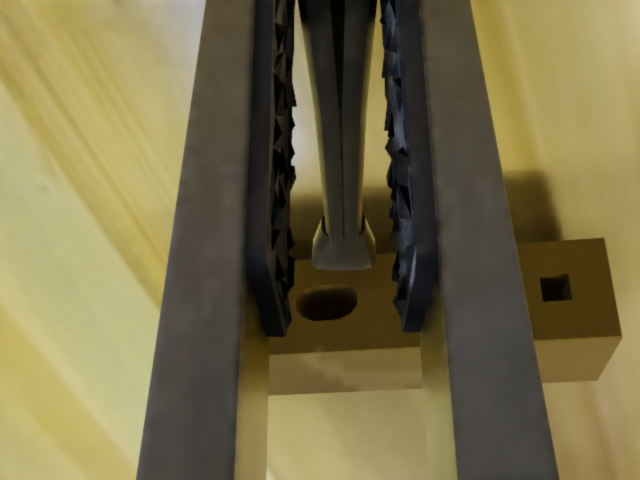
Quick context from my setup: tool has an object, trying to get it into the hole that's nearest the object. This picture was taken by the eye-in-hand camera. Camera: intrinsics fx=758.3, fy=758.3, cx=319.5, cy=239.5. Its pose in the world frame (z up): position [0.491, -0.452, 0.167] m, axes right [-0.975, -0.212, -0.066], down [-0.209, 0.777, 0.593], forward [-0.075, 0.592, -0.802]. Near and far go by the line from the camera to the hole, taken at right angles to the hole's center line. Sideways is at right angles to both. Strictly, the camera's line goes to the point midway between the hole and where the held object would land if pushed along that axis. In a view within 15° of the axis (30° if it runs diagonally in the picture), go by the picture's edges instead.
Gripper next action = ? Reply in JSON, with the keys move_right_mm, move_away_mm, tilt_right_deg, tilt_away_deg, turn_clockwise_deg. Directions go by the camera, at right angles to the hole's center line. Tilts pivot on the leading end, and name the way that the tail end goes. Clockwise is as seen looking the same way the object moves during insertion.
{"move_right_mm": -7.0, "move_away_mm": 4.2, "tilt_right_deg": -12, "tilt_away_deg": -9, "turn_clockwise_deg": 0}
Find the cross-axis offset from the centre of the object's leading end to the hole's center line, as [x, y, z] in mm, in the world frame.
[7.7, 2.2, -1.4]
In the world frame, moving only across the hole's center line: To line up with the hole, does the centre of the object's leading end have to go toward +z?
no
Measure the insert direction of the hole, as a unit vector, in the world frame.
[-0.32, 0.82, -0.47]
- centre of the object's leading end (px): x=344, y=262
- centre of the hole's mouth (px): x=326, y=302
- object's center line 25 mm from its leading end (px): x=342, y=180
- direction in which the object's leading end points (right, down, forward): [0.04, 0.61, 0.79]
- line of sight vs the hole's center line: 23°
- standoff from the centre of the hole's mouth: 25.9 mm
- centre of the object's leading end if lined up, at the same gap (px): x=305, y=258
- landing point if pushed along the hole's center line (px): x=360, y=306
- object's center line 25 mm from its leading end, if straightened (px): x=323, y=206
